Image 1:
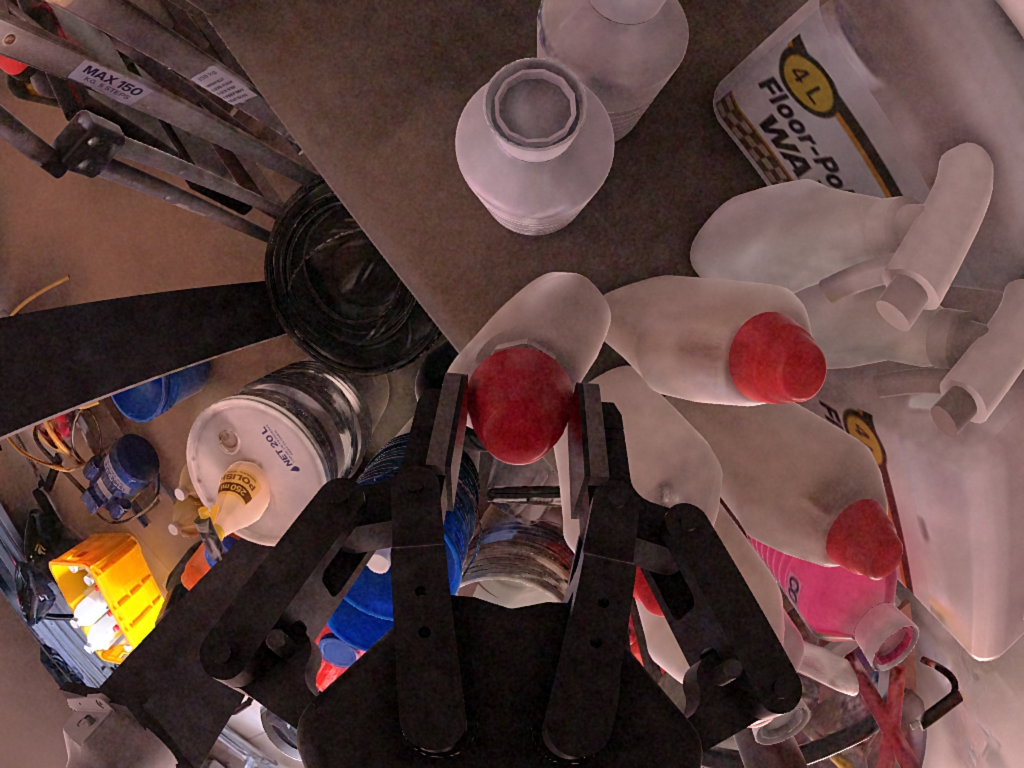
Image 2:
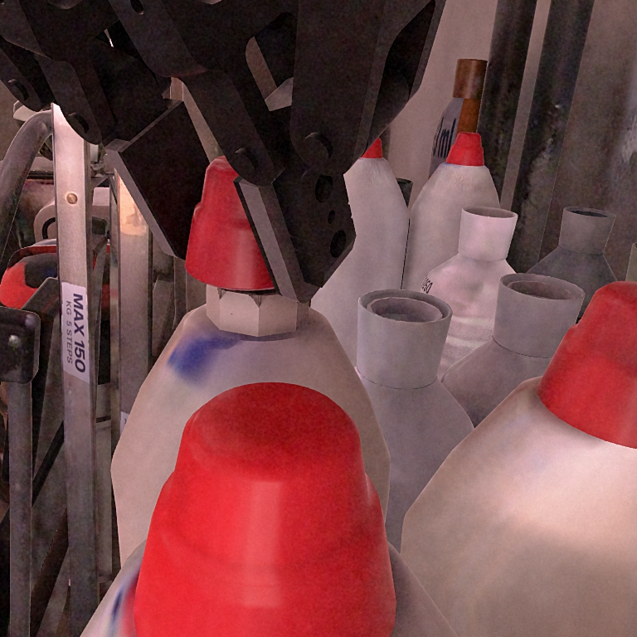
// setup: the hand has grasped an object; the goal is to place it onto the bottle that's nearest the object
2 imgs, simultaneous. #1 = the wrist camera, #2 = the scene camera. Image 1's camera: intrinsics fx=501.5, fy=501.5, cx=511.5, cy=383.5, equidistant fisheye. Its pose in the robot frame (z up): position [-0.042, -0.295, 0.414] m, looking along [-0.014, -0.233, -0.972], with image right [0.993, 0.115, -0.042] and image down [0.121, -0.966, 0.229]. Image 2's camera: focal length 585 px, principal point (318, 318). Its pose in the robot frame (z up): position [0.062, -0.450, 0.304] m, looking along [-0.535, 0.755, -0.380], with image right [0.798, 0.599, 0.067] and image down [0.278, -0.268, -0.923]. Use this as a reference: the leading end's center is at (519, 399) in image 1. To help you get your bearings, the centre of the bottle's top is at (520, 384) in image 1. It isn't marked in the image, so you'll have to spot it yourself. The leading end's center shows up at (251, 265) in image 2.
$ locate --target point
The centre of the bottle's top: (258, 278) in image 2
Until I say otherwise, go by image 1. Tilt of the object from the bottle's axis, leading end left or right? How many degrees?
0°
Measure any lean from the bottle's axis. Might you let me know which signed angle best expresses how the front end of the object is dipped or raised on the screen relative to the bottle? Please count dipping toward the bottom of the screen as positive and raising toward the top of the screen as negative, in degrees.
-5°
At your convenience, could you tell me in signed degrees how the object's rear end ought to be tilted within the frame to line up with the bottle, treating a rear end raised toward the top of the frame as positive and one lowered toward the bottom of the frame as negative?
+5°
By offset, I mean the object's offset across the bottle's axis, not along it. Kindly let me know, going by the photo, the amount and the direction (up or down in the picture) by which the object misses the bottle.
Down, 3.8 mm
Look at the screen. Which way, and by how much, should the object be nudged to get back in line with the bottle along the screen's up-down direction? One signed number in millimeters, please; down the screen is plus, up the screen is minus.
-3.8 mm
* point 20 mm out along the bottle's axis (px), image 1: (518, 400)
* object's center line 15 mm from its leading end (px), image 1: (519, 416)
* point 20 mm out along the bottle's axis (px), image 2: (260, 206)
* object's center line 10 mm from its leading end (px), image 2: (250, 230)
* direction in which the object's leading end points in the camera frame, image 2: [-0.03, 0.89, 0.45]
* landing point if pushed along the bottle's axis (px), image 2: (250, 281)
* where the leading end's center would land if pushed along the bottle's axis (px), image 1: (520, 395)
